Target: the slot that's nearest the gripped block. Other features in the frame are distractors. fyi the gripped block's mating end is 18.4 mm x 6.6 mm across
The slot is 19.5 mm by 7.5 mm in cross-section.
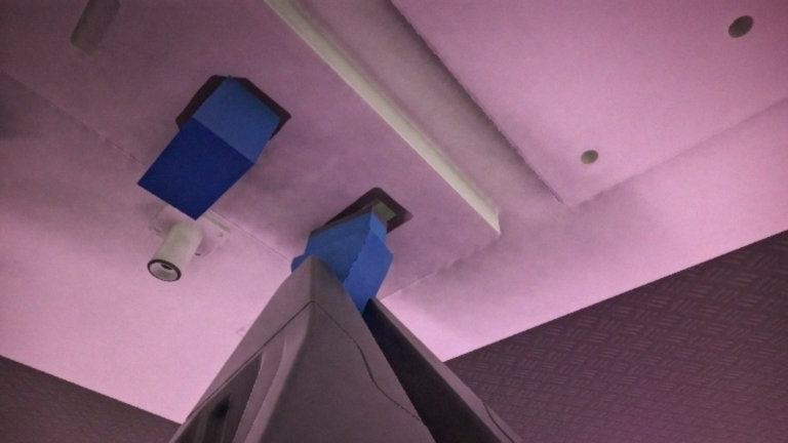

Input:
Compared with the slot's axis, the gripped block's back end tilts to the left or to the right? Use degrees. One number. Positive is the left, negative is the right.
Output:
0
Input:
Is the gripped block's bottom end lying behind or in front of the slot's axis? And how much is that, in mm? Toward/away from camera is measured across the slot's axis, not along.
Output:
0.3 mm in front
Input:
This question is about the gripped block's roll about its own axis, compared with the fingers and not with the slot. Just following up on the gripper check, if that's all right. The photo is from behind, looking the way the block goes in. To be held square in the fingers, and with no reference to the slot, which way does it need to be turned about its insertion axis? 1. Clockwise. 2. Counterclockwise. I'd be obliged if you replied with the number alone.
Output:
2
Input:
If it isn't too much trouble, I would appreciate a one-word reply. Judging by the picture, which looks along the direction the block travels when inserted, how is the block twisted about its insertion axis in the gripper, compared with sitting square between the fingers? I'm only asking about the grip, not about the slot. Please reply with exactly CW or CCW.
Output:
CW
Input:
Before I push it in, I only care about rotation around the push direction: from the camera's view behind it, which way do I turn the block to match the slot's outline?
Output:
Counterclockwise
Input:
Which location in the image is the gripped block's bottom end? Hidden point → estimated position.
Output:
(348, 227)
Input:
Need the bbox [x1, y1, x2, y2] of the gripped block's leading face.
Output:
[310, 204, 387, 247]
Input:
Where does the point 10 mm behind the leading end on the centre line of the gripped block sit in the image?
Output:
(341, 258)
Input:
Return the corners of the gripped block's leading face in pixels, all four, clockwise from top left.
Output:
(310, 231), (372, 204), (387, 223), (326, 247)
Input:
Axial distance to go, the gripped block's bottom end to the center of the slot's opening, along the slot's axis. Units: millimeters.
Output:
1.5 mm
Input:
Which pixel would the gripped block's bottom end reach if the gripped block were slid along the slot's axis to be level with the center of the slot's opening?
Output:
(349, 223)
